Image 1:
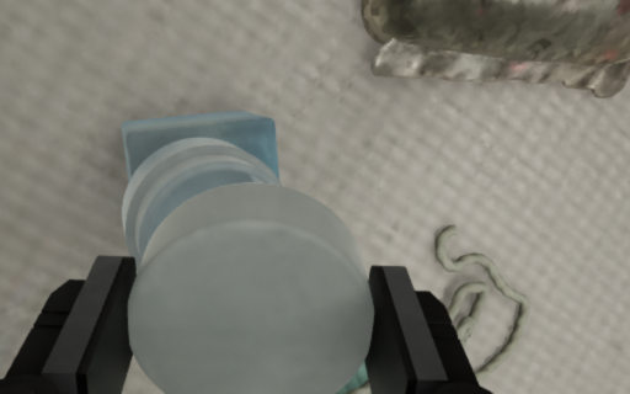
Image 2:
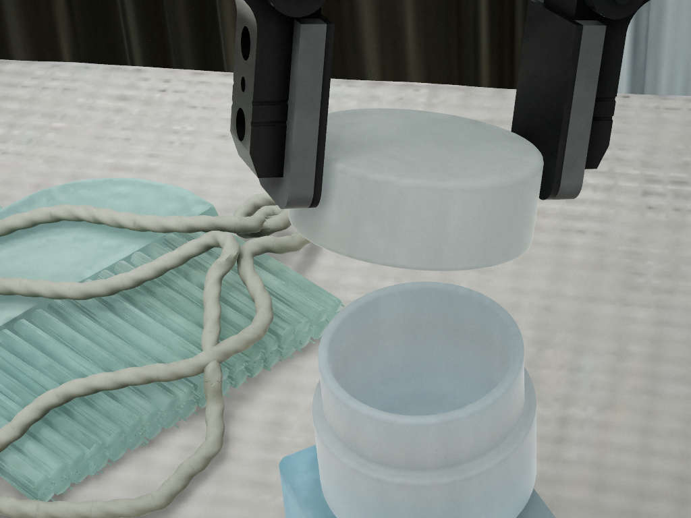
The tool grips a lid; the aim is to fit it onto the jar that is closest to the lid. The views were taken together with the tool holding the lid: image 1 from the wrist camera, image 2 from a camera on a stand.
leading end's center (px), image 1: (254, 280)
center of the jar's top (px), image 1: (222, 242)
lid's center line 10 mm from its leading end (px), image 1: (253, 307)
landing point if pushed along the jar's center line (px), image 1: (225, 242)
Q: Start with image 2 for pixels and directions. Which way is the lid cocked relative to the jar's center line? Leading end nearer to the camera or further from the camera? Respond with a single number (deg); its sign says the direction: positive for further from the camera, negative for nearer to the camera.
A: -19
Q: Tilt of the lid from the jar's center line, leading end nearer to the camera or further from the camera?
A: nearer
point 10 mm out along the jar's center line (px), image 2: (418, 313)
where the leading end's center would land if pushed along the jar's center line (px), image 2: (417, 347)
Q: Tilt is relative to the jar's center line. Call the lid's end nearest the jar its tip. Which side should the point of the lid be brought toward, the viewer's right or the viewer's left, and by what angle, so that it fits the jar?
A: The viewer's right, 9°
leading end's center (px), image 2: (410, 227)
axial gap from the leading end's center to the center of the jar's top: 34.1 mm
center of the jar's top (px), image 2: (420, 347)
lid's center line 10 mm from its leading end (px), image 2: (415, 180)
